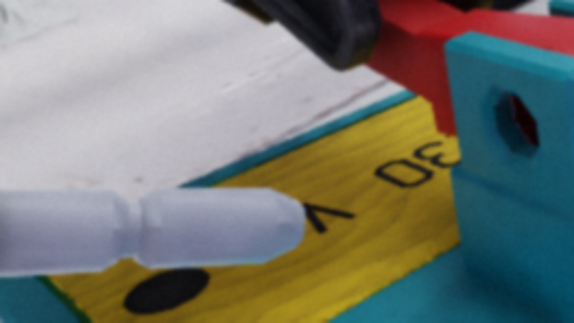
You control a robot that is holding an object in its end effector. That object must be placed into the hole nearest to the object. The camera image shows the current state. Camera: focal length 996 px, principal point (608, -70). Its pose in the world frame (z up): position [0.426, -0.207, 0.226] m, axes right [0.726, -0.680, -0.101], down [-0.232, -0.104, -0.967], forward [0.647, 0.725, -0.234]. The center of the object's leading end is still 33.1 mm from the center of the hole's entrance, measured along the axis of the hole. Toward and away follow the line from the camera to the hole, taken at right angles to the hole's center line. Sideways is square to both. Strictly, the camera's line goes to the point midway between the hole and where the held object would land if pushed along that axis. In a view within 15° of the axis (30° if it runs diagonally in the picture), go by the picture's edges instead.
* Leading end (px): (299, 223)
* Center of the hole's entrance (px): (510, 128)
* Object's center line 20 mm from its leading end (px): (119, 229)
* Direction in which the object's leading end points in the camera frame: [0.81, 0.14, 0.57]
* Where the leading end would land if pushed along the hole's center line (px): (506, 122)
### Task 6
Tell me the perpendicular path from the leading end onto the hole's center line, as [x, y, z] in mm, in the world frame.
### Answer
[0.0, -0.7, -0.8]
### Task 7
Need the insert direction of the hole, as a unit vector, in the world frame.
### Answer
[1.00, 0.05, 0.01]
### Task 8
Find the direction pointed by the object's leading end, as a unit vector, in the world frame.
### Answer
[0.92, -0.16, -0.35]
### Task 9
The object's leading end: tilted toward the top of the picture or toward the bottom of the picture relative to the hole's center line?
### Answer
Down
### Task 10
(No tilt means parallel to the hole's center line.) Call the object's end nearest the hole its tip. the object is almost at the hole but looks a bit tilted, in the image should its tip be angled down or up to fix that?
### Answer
its tip should be angled up.
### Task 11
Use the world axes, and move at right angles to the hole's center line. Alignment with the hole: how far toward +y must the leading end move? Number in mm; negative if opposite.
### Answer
-0.7
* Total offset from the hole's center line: 1.0 mm
